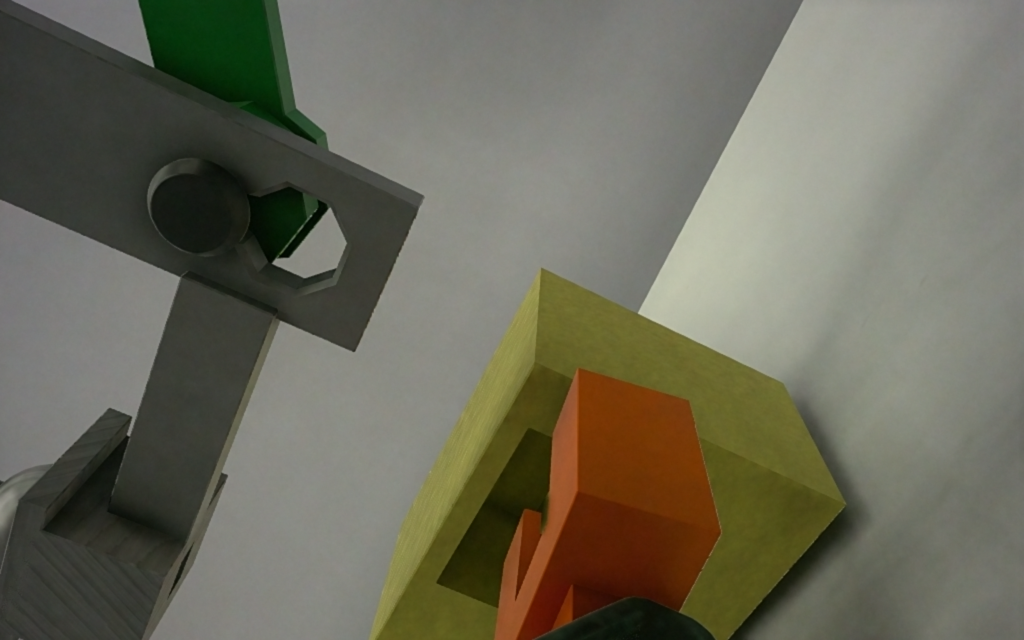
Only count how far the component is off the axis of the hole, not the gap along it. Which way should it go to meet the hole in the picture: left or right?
Left

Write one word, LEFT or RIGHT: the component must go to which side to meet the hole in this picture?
LEFT

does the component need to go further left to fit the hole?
yes

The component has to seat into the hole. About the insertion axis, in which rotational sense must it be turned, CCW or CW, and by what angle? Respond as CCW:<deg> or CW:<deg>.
CW:10

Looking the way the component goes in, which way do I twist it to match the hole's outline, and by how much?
Clockwise, 10°

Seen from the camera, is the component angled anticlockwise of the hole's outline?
Yes

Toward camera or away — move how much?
29 mm away from the camera.
